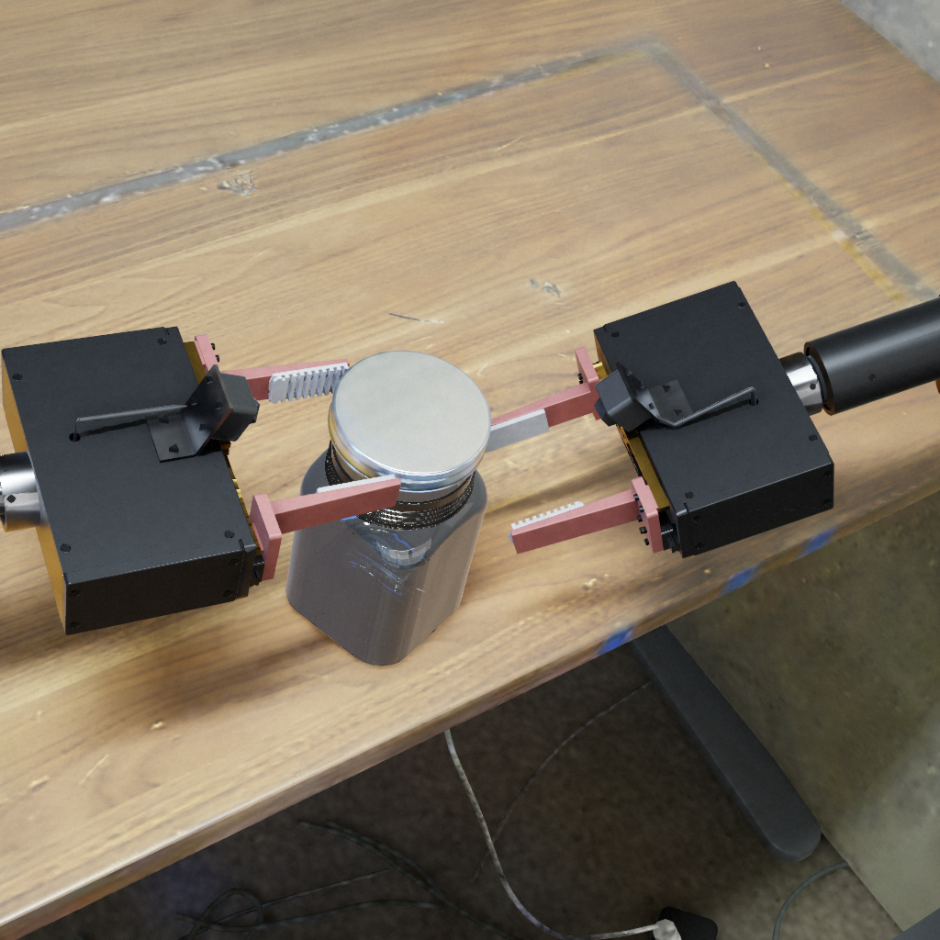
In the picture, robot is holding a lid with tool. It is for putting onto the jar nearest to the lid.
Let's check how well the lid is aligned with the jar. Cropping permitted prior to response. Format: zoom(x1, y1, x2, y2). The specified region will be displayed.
zoom(300, 290, 550, 540)
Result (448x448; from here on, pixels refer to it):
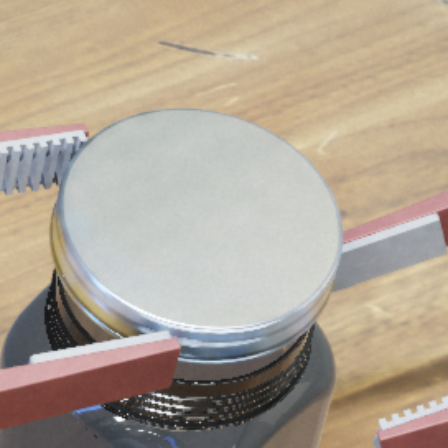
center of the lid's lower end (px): [190, 250]
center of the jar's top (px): [187, 283]
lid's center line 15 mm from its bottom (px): [199, 217]
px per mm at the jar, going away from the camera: 2.5
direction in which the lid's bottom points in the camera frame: [-0.20, 0.60, 0.77]
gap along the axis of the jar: 13.8 mm
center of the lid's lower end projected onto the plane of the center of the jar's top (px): [184, 282]

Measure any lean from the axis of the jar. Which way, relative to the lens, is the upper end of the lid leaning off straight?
Toward the lens
